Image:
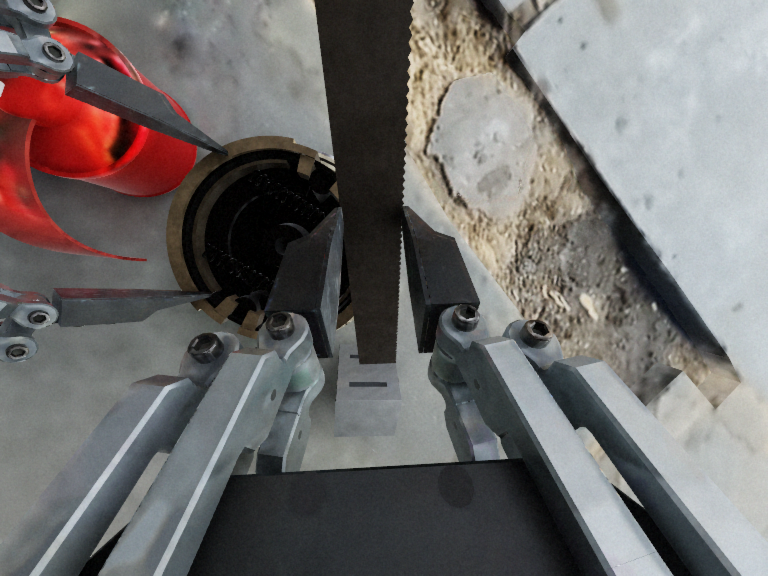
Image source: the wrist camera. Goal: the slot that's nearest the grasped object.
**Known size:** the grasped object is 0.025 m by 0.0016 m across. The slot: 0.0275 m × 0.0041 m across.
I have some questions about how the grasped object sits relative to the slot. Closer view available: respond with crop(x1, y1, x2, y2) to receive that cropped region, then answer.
crop(280, 240, 480, 440)
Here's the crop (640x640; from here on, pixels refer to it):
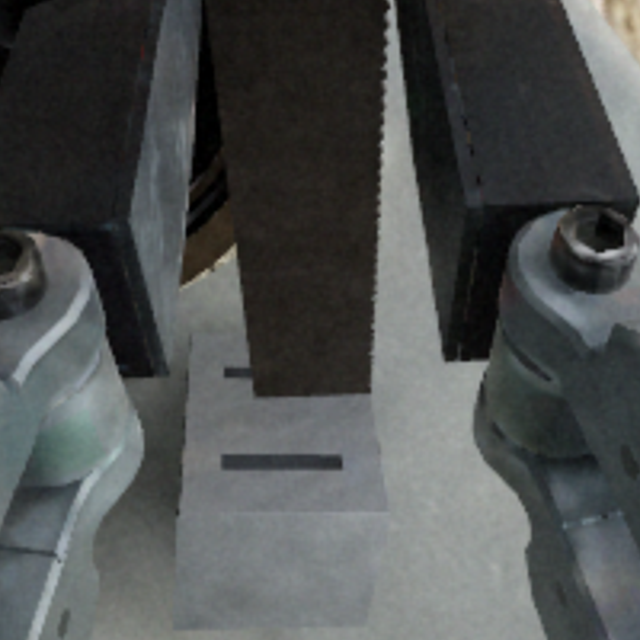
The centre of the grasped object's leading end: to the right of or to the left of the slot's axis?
right
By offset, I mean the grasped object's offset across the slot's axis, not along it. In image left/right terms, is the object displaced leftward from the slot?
No
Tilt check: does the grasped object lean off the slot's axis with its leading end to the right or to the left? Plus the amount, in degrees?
6 deg right
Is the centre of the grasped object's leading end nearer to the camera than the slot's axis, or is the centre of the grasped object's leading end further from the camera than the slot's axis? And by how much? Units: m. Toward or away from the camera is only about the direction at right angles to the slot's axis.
0.0008 m nearer
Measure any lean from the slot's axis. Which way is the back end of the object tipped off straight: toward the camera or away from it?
The back end is tipped toward the camera.
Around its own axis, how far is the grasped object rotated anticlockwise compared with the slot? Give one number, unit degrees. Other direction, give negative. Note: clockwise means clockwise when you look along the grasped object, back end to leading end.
-2
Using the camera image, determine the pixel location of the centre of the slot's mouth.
[282, 461]
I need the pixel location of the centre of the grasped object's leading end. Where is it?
[313, 392]
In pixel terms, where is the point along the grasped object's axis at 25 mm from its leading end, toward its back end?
[310, 323]
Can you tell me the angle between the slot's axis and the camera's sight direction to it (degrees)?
40
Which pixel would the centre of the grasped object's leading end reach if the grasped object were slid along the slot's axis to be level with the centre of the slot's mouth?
[301, 467]
